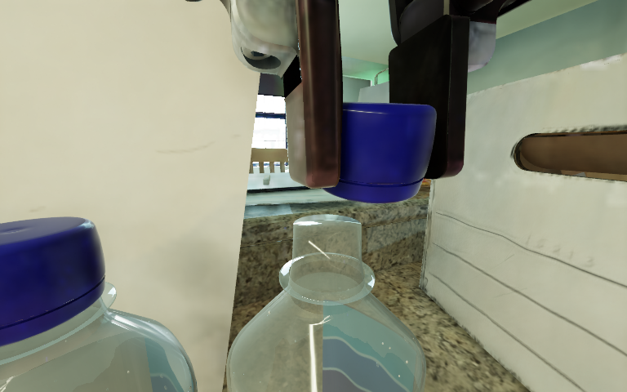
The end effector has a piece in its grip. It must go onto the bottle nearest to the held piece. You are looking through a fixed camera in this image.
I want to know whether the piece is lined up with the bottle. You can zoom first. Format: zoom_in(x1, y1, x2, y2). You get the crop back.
zoom_in(250, 50, 540, 340)
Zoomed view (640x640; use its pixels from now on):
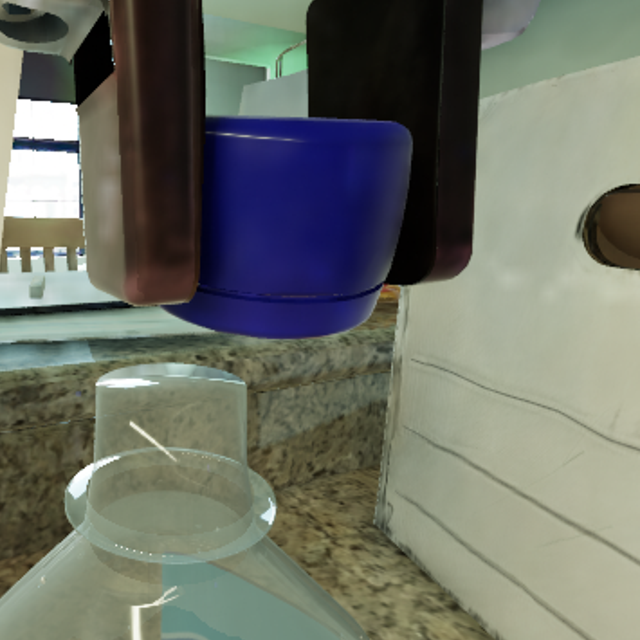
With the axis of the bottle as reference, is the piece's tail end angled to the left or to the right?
right
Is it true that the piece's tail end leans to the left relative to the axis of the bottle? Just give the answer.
no
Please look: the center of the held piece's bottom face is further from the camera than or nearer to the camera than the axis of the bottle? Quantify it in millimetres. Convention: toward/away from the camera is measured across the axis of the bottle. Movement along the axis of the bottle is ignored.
7.6 mm nearer
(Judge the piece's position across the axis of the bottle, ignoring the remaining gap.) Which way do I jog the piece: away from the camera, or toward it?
away
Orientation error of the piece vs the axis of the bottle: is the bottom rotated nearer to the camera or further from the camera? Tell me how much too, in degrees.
11 deg further
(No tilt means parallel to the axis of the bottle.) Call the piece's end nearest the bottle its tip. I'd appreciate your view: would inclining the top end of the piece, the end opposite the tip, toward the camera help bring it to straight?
No
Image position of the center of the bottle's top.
[171, 382]
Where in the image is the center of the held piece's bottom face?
[254, 296]
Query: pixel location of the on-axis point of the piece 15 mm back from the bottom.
[269, 178]
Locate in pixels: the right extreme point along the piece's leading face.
[369, 304]
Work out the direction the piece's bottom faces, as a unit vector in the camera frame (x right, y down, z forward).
[-0.03, 0.92, 0.38]
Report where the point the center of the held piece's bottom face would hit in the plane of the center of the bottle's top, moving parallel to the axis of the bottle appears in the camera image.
[250, 402]
